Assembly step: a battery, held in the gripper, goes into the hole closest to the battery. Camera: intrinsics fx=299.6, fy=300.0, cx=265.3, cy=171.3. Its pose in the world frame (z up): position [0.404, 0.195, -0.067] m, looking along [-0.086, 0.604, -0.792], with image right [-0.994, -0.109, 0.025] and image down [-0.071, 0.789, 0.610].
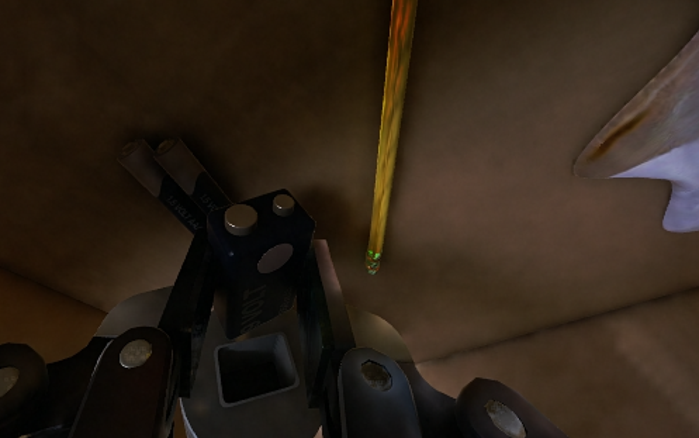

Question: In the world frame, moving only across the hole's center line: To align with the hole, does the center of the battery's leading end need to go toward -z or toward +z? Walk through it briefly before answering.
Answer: Move to the right ≈ 5.7 mm, along [-0.98, 0.00, 0.18]
Move further from the camera ≈ -8.1 mm, along [-0.18, 0.00, -0.98]
z: 5.7 × 0.18 + -8.1 × -0.98 = 9.0 mm
=> +z

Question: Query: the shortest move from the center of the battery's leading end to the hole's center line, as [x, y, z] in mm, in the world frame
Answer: [-4.1, 0.0, 9.0]

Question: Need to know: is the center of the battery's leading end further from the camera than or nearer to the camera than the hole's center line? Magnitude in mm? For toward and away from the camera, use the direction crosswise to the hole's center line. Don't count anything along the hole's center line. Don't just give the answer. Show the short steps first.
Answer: Leading end at x=251, y=304, hole at x=255, y=366
Gap along the axis ≈ 29.6 mm
Pushed straight in, it lands at x=246, y=341
Its miss has a component of 21.8 px further from the camera
Scale that way ≈ 2.68 px/mm
Offset = 21.8 / 2.68 = 8.1 mm
=> Further, 8.1 mm

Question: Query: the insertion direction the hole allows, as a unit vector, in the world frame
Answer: [0.00, 1.00, 0.00]

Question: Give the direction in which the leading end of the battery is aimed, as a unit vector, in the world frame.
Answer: [-0.02, 1.00, 0.00]

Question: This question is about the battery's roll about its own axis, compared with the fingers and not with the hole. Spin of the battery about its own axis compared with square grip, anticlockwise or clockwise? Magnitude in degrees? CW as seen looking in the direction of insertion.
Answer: Anticlockwise, 31 deg

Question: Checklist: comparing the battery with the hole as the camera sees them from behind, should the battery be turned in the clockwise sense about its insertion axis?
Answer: Yes

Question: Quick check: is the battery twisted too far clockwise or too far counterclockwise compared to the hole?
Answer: counterclockwise

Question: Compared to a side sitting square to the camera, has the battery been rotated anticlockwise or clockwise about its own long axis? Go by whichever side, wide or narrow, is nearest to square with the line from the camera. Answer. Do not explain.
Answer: Anticlockwise
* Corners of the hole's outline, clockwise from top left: x=216, y=348, x=282, y=333, x=297, y=384, x=224, y=405
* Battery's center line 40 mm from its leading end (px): x=261, y=228
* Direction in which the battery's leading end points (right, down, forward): [-0.09, 0.79, 0.60]
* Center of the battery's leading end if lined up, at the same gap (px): x=263, y=330
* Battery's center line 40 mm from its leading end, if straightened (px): x=263, y=228
